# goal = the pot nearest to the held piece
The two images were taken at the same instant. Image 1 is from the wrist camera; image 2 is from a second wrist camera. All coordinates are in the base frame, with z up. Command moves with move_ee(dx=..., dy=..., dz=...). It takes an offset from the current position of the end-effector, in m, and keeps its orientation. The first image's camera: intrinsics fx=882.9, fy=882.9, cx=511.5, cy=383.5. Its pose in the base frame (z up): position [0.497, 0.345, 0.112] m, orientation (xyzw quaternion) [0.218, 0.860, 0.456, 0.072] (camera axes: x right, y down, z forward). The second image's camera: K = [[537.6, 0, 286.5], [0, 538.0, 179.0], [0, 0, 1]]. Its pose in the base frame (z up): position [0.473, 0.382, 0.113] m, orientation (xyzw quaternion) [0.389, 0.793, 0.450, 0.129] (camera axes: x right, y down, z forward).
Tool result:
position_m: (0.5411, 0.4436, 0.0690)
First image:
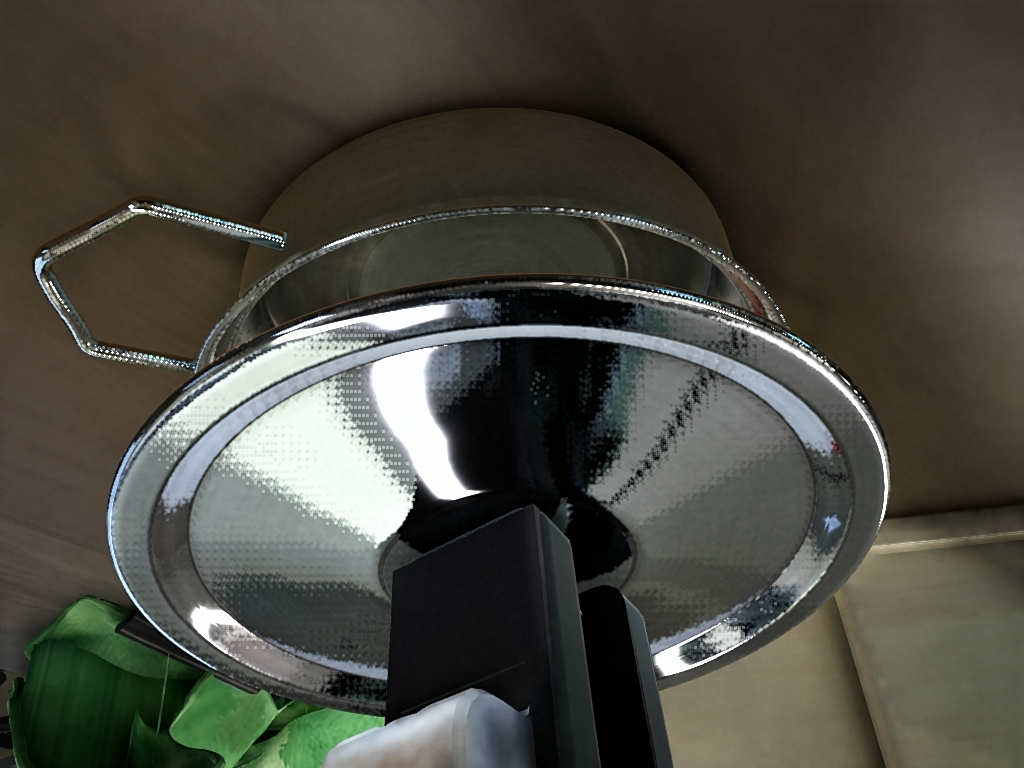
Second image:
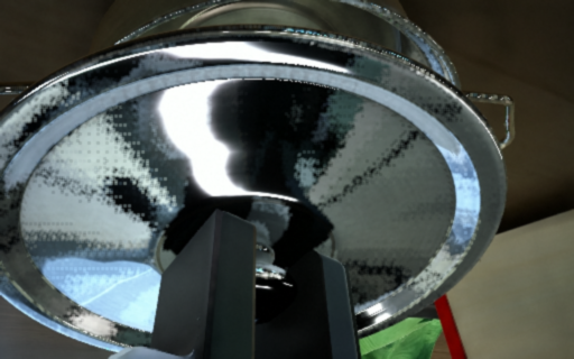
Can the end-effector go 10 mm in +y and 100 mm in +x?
move_ee(dx=0.1000, dy=0.0100, dz=0.0000)
